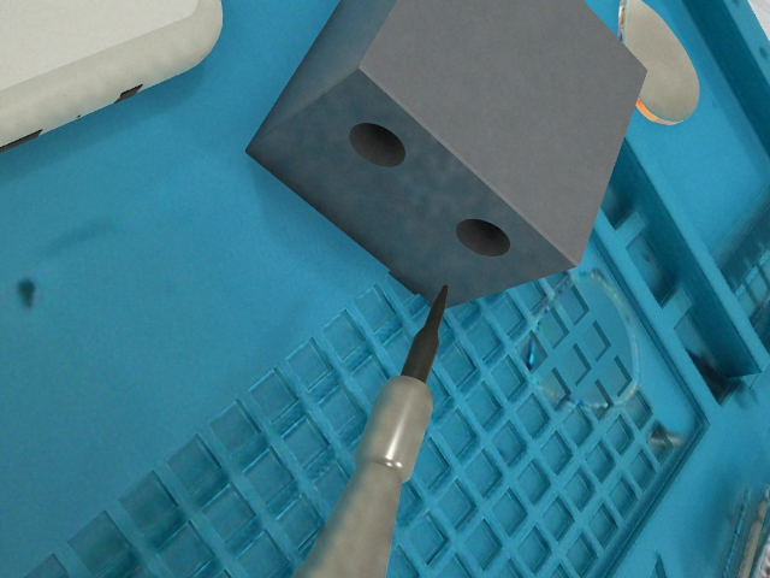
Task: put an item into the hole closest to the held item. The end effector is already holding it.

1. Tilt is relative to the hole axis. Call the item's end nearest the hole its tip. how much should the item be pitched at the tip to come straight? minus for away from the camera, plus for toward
+5°
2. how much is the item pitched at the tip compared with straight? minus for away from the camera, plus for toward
-5°
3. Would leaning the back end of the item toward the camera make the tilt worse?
Yes
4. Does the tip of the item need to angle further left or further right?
Further right
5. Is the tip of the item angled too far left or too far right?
Too far left
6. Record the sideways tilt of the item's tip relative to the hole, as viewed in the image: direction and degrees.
Left, 3°
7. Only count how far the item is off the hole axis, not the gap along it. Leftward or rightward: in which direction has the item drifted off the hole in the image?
Leftward
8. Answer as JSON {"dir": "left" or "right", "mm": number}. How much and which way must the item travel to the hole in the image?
{"dir": "right", "mm": 2.1}
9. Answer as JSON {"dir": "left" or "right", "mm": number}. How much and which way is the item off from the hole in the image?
{"dir": "left", "mm": 2.1}
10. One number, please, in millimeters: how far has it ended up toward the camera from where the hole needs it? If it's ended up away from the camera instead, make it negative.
-2.1 mm
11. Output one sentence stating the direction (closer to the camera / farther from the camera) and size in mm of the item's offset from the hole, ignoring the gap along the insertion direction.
The item is 2.1 mm farther from the camera.
